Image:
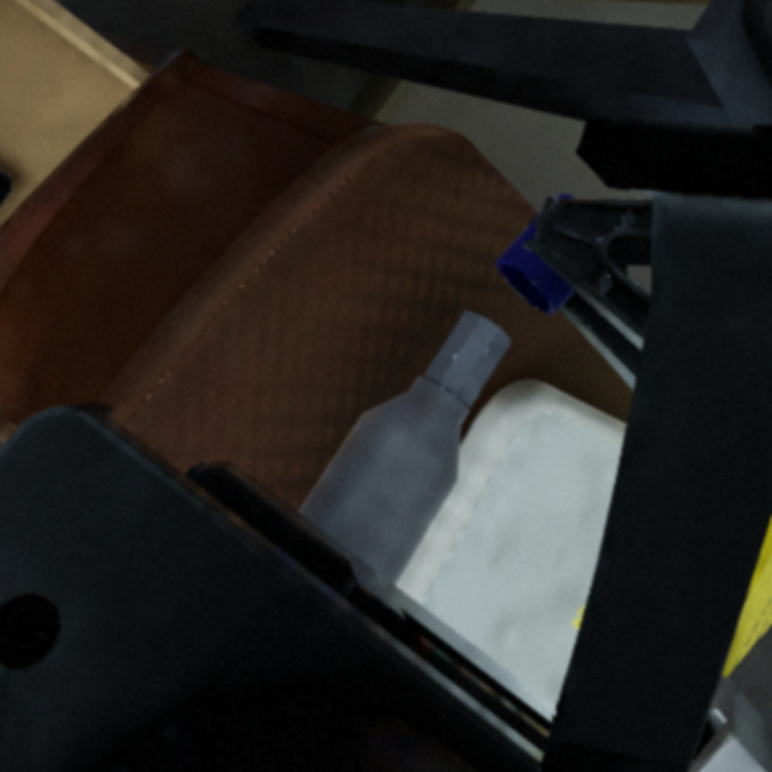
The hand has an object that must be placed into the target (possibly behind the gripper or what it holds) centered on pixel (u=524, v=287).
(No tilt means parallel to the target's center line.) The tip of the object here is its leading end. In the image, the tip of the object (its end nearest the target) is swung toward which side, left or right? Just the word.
left

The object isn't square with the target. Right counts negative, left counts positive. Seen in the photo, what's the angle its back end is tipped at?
-10.4°

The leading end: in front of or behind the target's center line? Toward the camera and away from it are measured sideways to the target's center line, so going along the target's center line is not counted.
Behind

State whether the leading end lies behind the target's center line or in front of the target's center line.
Behind

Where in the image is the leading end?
x=487, y=327

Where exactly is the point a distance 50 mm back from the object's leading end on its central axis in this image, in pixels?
x=367, y=518

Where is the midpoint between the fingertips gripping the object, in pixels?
x=270, y=655

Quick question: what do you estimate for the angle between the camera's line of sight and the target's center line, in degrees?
75.5°

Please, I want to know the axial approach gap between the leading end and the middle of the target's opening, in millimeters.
11 mm

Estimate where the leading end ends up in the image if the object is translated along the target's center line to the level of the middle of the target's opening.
x=517, y=294

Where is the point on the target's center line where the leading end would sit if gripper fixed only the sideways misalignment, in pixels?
x=492, y=321
